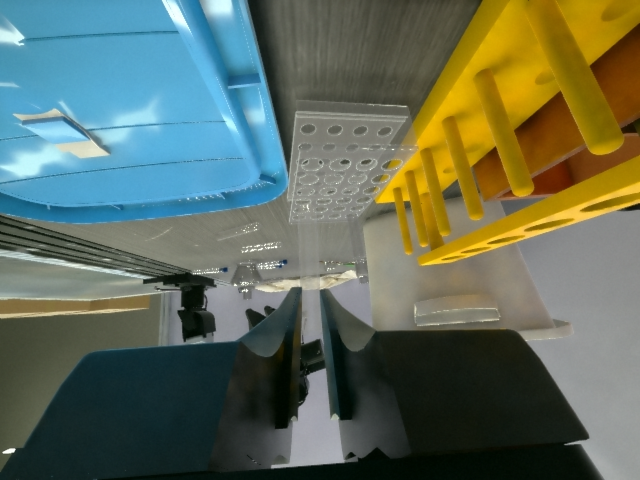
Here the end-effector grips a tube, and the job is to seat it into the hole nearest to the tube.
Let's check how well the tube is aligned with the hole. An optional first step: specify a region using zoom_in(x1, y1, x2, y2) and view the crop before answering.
zoom_in(230, 140, 380, 290)
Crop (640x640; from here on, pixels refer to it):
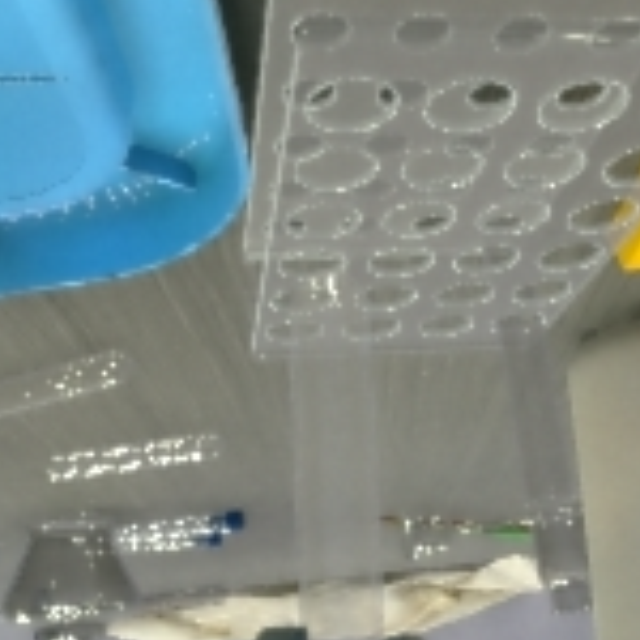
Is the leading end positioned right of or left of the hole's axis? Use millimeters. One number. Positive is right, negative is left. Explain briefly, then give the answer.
Leading end at (327, 269), hole at (352, 107)
Gap along the axis ≈ 25.9 mm
Pushed straight in, it lands at (311, 112)
Its miss has a component of 41.1 px left
Scale that way ≈ 6.59 px/mm
Offset = 41.1 / 6.59 = 6.2 mm
Answer: -6.2
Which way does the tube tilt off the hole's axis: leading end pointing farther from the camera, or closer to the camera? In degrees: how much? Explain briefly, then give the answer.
If it were straight, the tube would be seen about 66° from end-on
It's seen about 76° from end-on
Its back end leans 76 - 66 = 10° farther from the camera, so its leading end points closer to the camera
Answer: 10 degrees closer
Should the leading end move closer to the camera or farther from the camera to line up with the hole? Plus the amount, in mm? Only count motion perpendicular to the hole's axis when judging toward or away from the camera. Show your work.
Leading end at (327, 269), hole at (352, 107)
Gap along the axis ≈ 25.9 mm
Pushed straight in, it lands at (311, 112)
Its miss has a component of 0.9 px farther from the camera
Scale that way ≈ 3.7 px/mm
Offset = 0.9 / 3.7 = 0.2 mm
Answer: 0.2 mm closer
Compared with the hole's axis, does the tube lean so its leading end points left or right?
Right
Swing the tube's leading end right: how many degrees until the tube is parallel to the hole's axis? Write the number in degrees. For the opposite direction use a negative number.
-4
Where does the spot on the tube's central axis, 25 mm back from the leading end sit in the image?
(334, 441)
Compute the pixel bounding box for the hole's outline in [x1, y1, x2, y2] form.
[307, 81, 397, 132]
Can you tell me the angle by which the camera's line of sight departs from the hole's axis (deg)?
58
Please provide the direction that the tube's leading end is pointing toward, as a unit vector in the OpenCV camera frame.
[-0.04, -0.99, 0.09]
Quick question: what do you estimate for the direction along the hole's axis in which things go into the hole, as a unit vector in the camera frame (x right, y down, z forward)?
[-0.11, -0.96, 0.26]
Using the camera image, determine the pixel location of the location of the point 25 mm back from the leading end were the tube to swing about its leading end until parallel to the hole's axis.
(345, 435)
